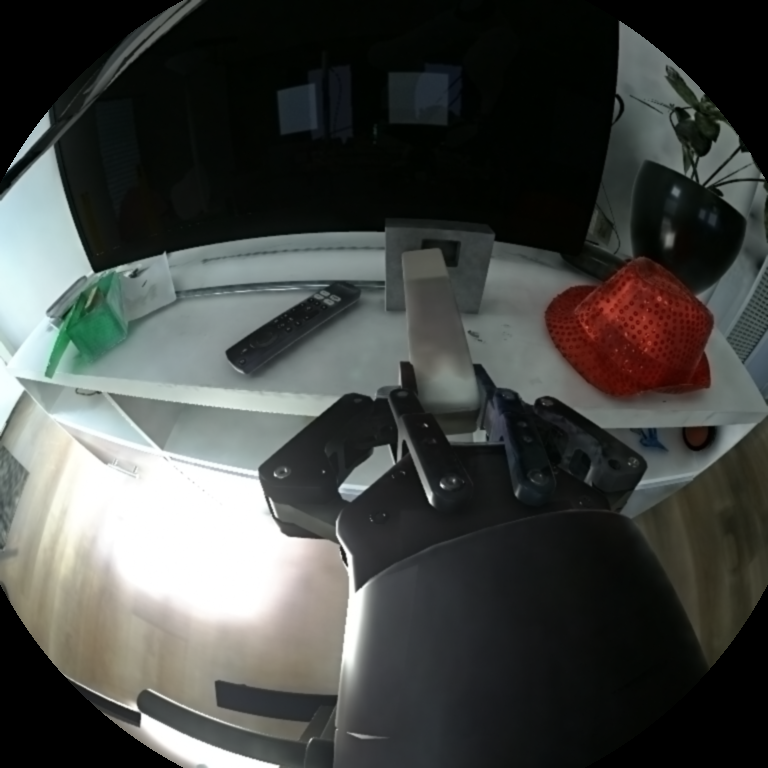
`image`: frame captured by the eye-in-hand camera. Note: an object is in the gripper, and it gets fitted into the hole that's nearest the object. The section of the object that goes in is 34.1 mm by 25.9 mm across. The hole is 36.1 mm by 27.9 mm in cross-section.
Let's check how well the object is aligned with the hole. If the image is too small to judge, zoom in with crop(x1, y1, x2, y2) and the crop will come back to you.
crop(340, 200, 530, 390)
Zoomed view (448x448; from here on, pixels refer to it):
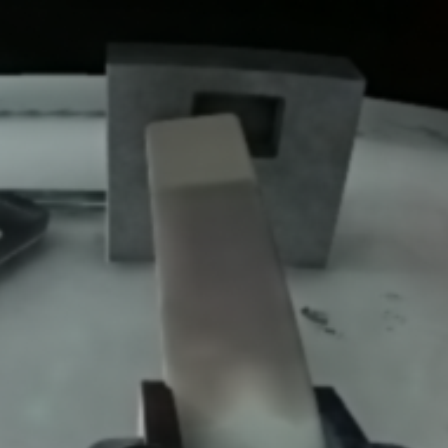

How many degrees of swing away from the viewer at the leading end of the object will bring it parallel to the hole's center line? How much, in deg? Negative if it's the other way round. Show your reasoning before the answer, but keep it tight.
Leading end at (194, 145)
50 mm back along its center line: (207, 222)
If it were straight, that would be at (207, 214)
The difference has a component of 8.2 px away from the viewer
At about 2.65 px/mm, that's 8.2 / 2.65 = 3.1 mm
Its rear end leans asin(3.1 / 50) = 4° that way, so its leading end points toward the viewer
Answer: 4

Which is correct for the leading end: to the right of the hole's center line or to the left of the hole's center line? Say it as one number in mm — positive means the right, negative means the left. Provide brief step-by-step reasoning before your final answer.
Leading end at (194, 145), hole at (236, 125)
Gap along the axis ≈ 16.4 mm
Pushed straight in, it lands at (191, 127)
Its miss has a component of 44.7 px to the left
Scale that way ≈ 2.54 px/mm
Offset = 44.7 / 2.54 = 17.6 mm
Answer: -17.6

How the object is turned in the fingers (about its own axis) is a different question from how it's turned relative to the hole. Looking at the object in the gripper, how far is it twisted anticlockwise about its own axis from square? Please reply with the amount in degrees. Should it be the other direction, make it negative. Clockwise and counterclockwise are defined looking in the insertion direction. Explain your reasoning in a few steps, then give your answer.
Across its leading end, its midline runs from (151, 150) to (237, 140)
Square in the fingers, that would run from (151, 144) to (237, 147)
So it's rolled about 11° anticlockwise
Answer: 11

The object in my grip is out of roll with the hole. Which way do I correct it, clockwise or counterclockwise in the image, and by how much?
Clockwise, by 10°.

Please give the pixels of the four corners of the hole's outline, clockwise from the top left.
(193, 91), (286, 97), (277, 159), (188, 154)

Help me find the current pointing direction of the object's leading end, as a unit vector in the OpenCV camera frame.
[0.02, -0.80, 0.60]

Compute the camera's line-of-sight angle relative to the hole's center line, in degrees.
26 degrees

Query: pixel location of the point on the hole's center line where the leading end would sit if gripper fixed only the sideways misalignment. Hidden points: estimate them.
(242, 143)
